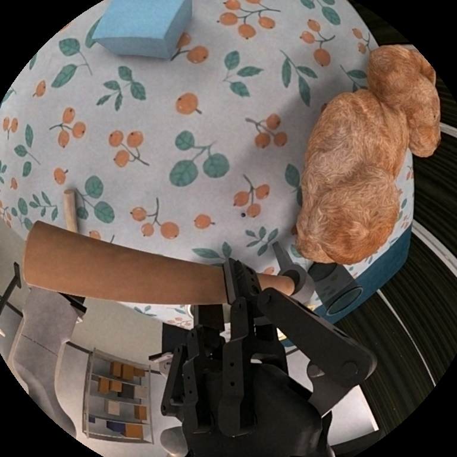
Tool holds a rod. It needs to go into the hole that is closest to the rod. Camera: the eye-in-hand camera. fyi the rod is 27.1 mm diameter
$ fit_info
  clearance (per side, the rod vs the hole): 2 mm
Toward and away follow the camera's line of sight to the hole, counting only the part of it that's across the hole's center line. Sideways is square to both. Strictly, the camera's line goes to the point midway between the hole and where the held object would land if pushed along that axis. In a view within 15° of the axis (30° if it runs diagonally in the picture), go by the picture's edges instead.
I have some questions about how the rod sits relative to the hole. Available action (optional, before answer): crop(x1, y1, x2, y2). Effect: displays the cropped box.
crop(240, 230, 350, 340)
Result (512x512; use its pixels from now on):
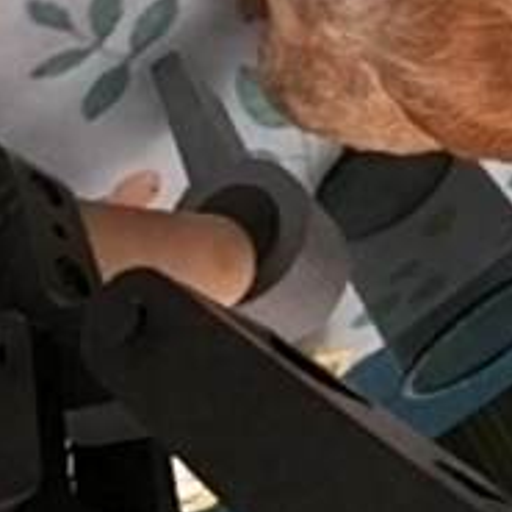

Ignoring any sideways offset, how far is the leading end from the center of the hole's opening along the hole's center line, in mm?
11 mm

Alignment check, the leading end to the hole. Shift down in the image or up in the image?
Up

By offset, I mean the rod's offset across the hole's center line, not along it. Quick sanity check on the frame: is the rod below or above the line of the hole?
Below

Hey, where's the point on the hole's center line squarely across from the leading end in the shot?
(217, 217)

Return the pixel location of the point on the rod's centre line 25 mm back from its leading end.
(174, 264)

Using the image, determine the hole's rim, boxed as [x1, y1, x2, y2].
[186, 183, 280, 280]

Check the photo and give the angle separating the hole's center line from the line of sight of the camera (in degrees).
33.5°

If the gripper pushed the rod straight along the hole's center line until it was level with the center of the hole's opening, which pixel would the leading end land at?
(225, 275)

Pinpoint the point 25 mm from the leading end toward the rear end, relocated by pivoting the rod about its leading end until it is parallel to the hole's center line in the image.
(170, 231)

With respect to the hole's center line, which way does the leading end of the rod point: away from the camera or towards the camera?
Away

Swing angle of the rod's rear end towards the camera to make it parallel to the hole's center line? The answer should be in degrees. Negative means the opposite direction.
-16.5

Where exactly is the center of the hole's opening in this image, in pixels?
(232, 231)

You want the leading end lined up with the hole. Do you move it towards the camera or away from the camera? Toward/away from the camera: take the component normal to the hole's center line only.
Away

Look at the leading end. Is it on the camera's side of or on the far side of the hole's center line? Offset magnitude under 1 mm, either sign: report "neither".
Camera's side

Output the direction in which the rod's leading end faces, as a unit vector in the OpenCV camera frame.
[0.64, 0.27, 0.72]

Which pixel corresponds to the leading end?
(210, 263)
